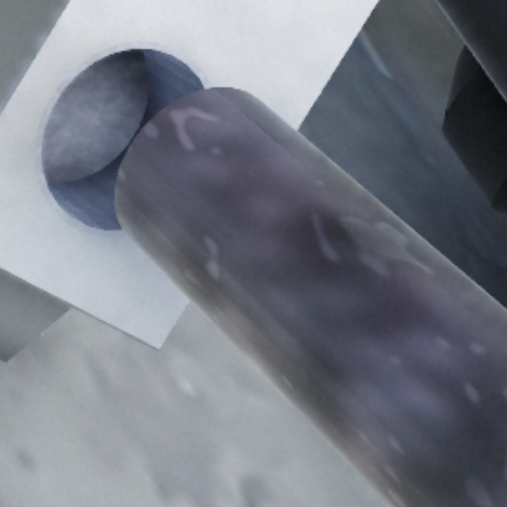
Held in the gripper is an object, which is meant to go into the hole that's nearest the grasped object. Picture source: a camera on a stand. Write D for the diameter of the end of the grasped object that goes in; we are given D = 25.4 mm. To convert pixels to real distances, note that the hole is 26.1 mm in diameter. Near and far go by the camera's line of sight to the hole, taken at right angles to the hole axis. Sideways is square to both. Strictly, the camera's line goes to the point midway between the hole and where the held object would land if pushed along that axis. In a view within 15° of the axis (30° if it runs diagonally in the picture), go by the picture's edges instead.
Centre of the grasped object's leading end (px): (195, 170)
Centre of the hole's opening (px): (128, 140)
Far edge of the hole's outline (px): (193, 185)
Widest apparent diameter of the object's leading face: 191 px
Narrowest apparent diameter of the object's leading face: 138 px
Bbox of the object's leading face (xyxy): [111, 84, 275, 252]
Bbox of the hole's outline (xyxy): [42, 49, 212, 230]
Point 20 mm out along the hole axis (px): (197, 190)
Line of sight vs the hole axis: 33 degrees
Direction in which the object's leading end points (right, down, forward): [-0.46, -0.52, 0.72]
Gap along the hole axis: 10.5 mm
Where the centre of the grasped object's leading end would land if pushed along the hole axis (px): (159, 145)
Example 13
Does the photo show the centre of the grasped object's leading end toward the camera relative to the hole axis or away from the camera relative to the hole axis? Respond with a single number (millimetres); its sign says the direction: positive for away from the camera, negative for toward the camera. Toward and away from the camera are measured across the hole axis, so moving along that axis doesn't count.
4.5
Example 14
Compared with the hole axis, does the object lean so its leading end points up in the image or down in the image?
Up
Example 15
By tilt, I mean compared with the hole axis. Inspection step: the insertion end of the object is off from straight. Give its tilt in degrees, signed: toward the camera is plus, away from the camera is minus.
8°
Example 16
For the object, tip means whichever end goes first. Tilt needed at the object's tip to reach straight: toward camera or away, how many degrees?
Away, 8°
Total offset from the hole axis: 4.9 mm
